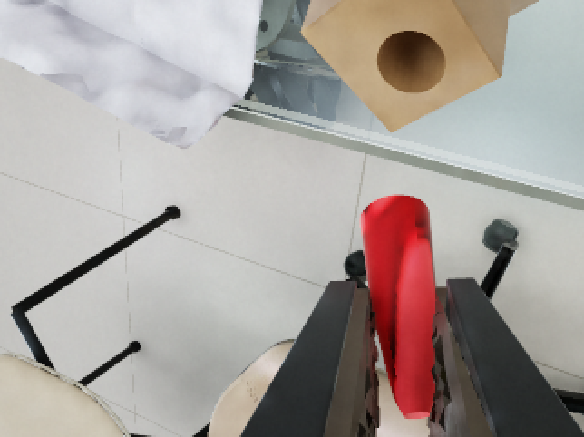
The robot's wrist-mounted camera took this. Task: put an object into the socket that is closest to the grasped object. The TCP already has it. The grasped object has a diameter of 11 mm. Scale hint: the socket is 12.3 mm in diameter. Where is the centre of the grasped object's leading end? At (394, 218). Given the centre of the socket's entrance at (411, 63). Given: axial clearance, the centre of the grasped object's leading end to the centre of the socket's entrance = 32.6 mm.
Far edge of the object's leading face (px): (390, 239)
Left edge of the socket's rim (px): (376, 56)
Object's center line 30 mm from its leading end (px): (415, 400)
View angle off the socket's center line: 39°
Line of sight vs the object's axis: 53°
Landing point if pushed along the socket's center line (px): (423, 71)
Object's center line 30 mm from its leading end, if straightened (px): (359, 398)
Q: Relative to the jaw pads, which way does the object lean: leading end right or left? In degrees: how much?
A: Left, 5°
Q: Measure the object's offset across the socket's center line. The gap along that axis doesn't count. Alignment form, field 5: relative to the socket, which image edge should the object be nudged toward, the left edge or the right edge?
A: Left edge
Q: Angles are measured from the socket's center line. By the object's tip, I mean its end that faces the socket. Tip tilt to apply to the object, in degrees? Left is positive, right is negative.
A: -14°
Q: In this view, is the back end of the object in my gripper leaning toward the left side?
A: No
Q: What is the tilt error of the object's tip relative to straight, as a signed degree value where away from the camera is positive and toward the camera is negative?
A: +3°
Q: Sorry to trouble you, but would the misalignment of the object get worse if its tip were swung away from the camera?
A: Yes
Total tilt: 14°
